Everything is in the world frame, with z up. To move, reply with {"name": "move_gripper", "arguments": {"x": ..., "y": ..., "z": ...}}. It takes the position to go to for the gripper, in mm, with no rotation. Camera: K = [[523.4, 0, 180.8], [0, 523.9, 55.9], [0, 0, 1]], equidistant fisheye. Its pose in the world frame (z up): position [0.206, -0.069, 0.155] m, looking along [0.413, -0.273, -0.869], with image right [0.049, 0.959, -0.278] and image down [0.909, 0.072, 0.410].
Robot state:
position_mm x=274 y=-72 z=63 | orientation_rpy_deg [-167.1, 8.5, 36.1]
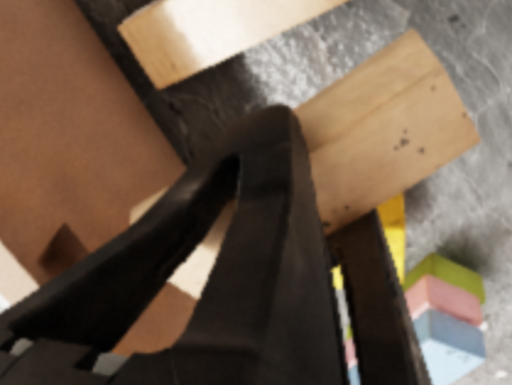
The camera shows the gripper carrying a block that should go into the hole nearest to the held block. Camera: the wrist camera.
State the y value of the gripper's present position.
-72 mm
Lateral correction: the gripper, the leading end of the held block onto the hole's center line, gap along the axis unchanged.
{"name": "move_gripper", "arguments": {"x": 273, "y": -72, "z": 64}}
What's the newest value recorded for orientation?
[-167.1, 8.5, 36.1]
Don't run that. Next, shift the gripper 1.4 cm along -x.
{"name": "move_gripper", "arguments": {"x": 260, "y": -72, "z": 63}}
